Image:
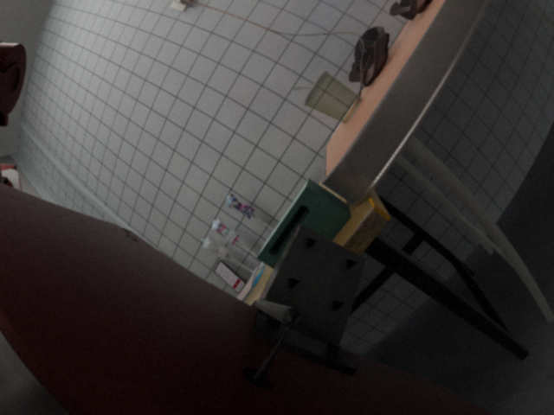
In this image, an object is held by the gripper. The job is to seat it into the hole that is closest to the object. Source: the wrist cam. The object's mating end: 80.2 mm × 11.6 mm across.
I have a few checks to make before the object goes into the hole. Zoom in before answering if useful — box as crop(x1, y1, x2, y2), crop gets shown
crop(240, 170, 380, 310)
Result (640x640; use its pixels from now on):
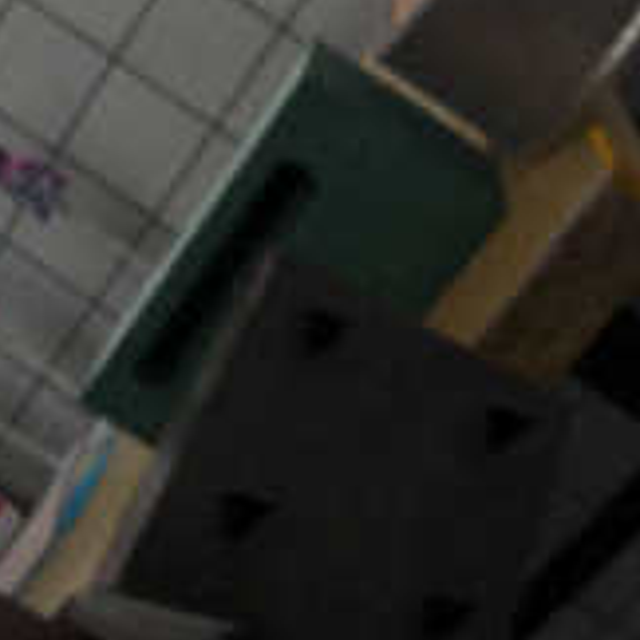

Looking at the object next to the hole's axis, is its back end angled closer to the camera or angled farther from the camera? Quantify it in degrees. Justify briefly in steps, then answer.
Leading end at [218, 381]
10 mm back along its center line: [214, 394]
If it were straight, that would be at [212, 401]
The difference has a component of 6.9 px closer to the camera
At about 3.47 px/mm, that's 6.9 / 3.47 = 2.0 mm
Its back end leans asin(2.0 / 10) = 12° that way, so its leading end points farther from the camera
Final answer: Closer, 12 degrees

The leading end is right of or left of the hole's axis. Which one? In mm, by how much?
Right, 7.8 mm

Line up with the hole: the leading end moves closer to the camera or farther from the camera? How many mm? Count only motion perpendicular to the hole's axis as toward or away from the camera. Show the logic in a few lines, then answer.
Leading end at [218, 381], hole at [221, 282]
Gap along the axis ≈ 34.8 mm
Pushed straight in, it lands at [238, 320]
Its miss has a component of 30.5 px farther from the camera
Scale that way ≈ 3.21 px/mm
Offset = 30.5 / 3.21 = 9.5 mm
Final answer: Closer, 9.5 mm

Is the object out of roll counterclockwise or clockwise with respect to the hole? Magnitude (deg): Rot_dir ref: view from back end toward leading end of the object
Counterclockwise, 6 degrees

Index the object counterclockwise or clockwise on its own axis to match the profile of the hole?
Clockwise

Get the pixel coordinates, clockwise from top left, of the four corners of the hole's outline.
[283, 155], [323, 181], [166, 395], [129, 372]

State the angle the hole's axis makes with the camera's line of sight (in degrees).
26 degrees

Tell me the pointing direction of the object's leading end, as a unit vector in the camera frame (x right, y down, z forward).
[0.15, -0.14, 0.98]

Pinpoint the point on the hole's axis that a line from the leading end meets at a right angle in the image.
[200, 340]
